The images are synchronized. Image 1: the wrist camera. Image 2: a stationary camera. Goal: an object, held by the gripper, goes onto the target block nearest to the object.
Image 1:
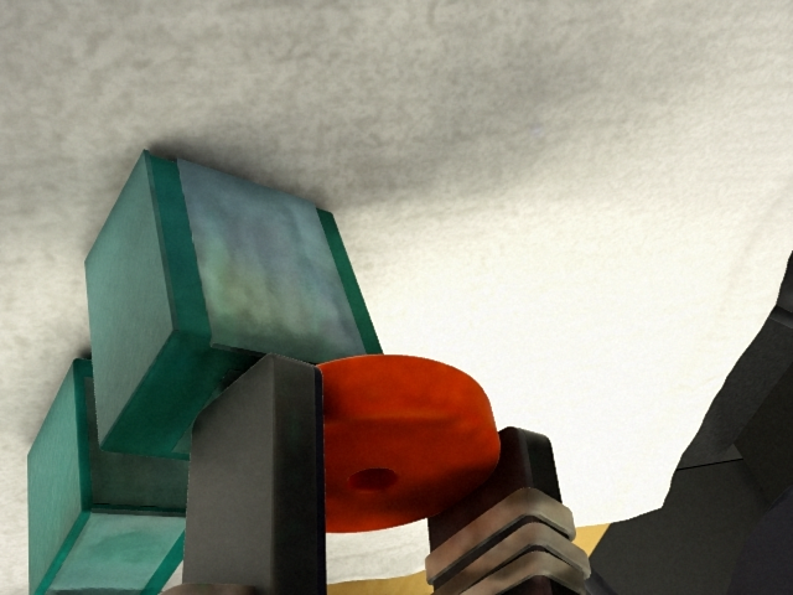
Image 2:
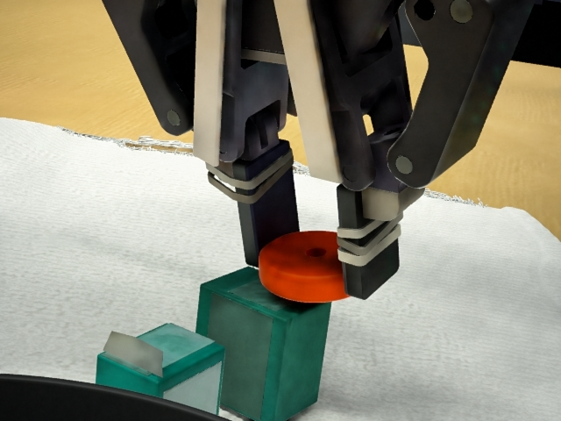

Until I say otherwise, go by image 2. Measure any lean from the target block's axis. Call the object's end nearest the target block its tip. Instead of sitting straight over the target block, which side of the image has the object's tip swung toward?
Right
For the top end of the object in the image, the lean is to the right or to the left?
left
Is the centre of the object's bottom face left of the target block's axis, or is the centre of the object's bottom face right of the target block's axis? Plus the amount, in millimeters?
15.1 mm right
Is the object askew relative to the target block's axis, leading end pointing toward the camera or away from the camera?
Away
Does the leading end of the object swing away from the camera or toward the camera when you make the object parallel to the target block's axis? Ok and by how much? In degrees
5 degrees toward
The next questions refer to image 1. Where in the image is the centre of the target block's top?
[252, 417]
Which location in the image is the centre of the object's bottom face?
[363, 422]
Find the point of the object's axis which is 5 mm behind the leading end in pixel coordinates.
[368, 453]
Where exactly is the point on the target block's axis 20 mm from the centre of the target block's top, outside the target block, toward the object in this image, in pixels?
[279, 540]
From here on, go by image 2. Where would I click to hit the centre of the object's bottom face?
[316, 278]
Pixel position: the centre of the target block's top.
[267, 288]
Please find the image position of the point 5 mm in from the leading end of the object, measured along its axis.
[315, 264]
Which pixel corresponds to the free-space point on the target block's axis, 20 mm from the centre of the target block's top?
[274, 230]
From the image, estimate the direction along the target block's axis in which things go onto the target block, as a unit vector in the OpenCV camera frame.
[-0.12, 0.94, 0.32]
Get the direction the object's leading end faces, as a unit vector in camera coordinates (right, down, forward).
[0.02, 0.92, 0.39]
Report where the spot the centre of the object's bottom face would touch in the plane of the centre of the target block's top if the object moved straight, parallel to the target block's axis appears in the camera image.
[313, 293]
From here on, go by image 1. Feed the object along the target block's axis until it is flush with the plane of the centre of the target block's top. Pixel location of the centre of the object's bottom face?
[354, 392]
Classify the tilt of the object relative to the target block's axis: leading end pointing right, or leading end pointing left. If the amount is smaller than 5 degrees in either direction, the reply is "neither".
Right
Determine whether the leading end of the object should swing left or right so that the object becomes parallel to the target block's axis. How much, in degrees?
8 degrees left
